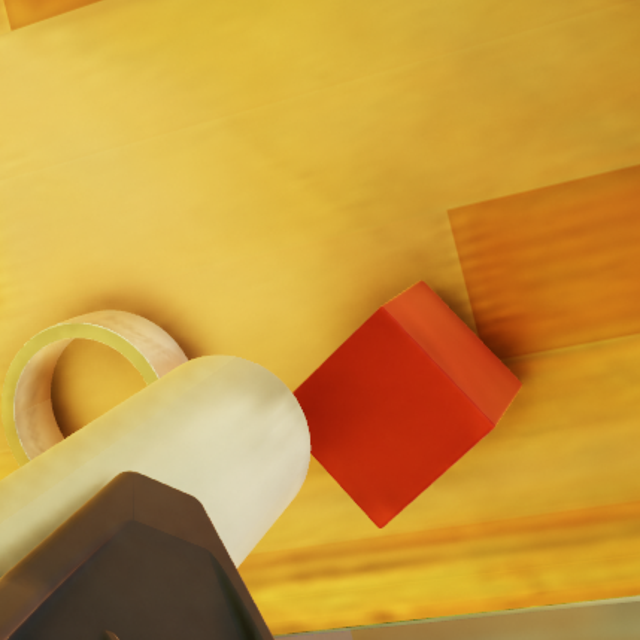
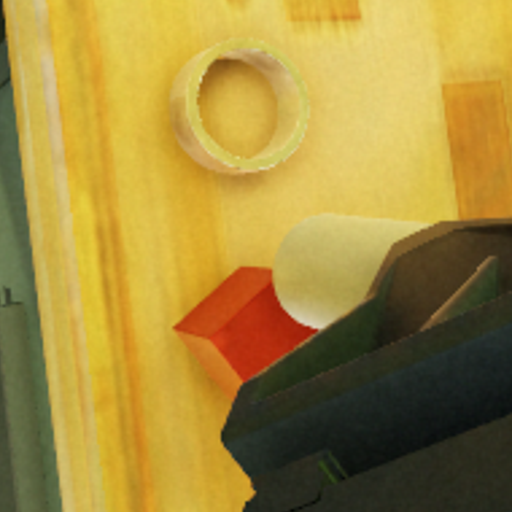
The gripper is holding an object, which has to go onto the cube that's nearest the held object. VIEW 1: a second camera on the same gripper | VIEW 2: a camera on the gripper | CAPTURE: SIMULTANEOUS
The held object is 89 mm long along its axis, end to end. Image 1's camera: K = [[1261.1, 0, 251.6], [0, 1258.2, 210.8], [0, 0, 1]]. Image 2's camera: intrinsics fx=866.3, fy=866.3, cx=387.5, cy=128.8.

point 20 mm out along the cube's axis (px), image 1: (346, 450)
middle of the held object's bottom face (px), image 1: (227, 439)
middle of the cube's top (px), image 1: (380, 419)
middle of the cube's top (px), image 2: (279, 342)
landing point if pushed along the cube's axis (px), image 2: (287, 267)
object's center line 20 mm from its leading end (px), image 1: (185, 477)
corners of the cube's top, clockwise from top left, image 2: (209, 339), (285, 267), (342, 345), (272, 419)
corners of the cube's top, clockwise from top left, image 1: (270, 412), (380, 304), (496, 427), (379, 532)
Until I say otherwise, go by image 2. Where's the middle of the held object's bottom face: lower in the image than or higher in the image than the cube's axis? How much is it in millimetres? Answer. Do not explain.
higher, 20 mm
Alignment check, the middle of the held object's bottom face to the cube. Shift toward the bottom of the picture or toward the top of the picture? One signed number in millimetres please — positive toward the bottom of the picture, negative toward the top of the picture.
20
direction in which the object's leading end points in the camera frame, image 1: [0.29, -0.11, 0.95]
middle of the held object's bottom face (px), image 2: (322, 269)
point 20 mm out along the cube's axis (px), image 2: (313, 349)
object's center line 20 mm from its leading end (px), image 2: (361, 278)
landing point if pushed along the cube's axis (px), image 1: (270, 409)
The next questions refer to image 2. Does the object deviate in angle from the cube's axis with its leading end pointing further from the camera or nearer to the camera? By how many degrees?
0°
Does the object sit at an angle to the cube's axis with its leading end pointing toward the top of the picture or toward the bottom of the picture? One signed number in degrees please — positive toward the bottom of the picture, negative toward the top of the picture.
-4
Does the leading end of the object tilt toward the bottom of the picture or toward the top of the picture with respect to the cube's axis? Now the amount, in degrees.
up, 4°
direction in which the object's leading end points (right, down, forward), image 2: [-0.53, 0.04, 0.85]
